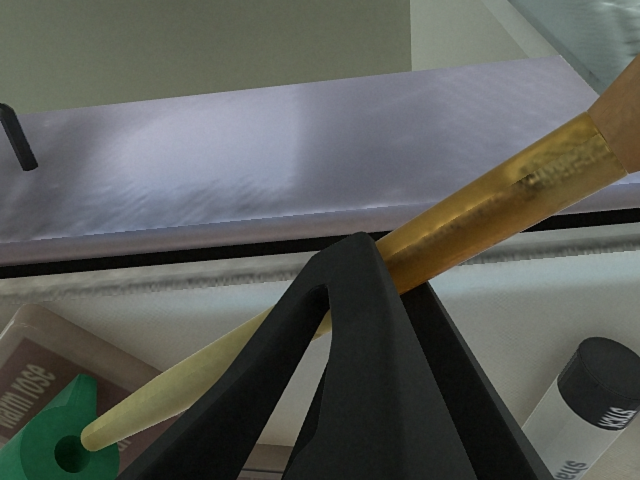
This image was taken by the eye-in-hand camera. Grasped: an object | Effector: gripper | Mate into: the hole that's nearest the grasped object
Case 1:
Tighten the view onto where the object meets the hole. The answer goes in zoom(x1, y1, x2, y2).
zoom(0, 310, 170, 480)
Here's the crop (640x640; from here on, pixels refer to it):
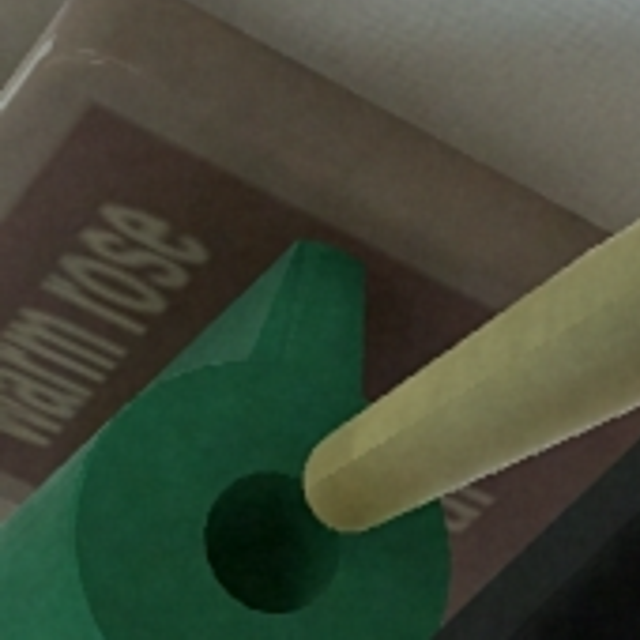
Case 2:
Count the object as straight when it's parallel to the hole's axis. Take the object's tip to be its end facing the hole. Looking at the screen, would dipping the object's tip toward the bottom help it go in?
Yes
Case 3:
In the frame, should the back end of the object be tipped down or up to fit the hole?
up
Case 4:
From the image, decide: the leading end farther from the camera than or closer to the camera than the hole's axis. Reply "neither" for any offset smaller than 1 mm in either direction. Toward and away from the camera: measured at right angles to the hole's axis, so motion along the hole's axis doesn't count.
farther
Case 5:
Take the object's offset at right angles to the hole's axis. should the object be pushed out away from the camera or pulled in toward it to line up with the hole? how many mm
pulled in toward the camera, 2.3 mm
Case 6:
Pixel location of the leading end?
(340, 487)
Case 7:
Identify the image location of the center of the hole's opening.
(273, 541)
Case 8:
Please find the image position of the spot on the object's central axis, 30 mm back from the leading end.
(600, 330)
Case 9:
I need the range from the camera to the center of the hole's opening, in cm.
18.6 cm
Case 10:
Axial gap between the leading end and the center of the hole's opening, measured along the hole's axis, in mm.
6.0 mm
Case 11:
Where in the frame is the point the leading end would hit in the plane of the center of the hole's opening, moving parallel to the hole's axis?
(297, 524)
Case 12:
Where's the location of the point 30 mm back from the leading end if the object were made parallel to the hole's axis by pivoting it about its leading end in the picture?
(575, 285)
